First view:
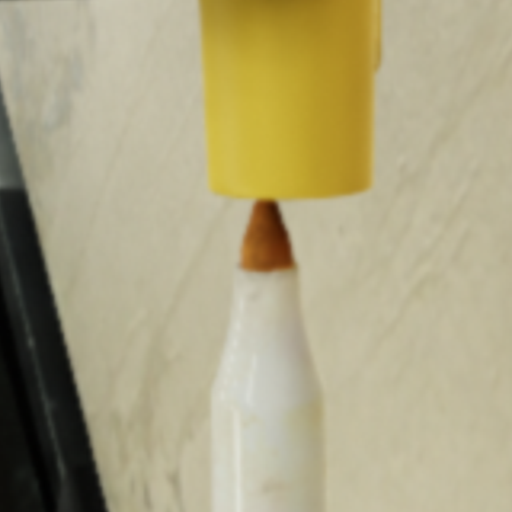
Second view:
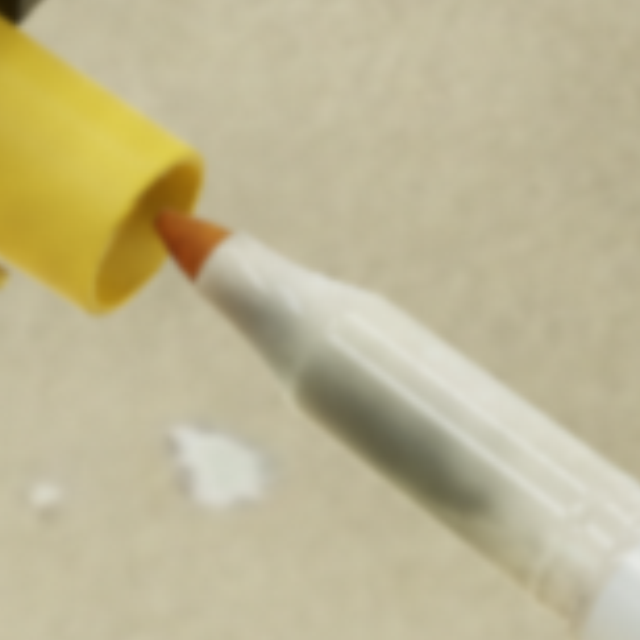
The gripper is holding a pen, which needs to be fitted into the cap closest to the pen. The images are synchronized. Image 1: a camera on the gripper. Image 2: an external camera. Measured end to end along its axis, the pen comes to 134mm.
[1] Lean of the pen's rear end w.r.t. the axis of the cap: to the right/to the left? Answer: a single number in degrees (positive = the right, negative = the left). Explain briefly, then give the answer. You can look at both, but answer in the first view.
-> Leading end at (266, 196)
10 mm back along its center line: (268, 345)
If it were straight, that would be at (270, 347)
The difference has a component of 2.0 px to the left
At about 14.85 px/mm, that's 2.0 / 14.85 = 0.1 mm
Its rear end leans asin(0.1 / 10) = 1° that way, so its leading end points to the right
Answer: -1
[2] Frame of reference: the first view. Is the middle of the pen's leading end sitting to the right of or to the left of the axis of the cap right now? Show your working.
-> Leading end at (266, 196), cap at (291, 187)
Gap along the axis ≈ 0.4 mm
Pushed straight in, it lands at (266, 189)
Its miss has a component of 25.0 px to the left
Scale that way ≈ 15.31 px/mm
Offset = 25.0 / 15.31 = 1.6 mm
Answer: left
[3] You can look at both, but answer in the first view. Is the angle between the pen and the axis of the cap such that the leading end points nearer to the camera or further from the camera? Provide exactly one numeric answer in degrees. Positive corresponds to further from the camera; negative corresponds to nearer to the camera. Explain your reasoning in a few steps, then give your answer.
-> Leading end at (266, 196)
10 mm back along its center line: (268, 345)
If it were straight, that would be at (270, 347)
The difference has a component of 2.3 px further from the camera
At about 3.29 px/mm, that's 2.3 / 3.29 = 0.7 mm
Its rear end leans asin(0.7 / 10) = 4° that way, so its leading end points nearer to the camera
Answer: -4
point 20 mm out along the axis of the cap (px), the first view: (297, 481)
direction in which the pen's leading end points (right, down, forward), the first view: [-0.01, -0.90, -0.43]
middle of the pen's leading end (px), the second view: (158, 216)
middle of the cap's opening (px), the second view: (146, 234)
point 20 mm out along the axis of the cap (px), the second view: (436, 427)
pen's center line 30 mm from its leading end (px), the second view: (572, 532)
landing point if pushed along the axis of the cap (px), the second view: (152, 212)
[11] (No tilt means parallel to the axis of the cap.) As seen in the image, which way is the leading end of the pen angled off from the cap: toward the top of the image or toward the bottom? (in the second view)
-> top
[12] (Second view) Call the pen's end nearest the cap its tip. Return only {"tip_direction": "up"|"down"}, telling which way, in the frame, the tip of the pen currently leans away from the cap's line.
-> {"tip_direction": "up"}
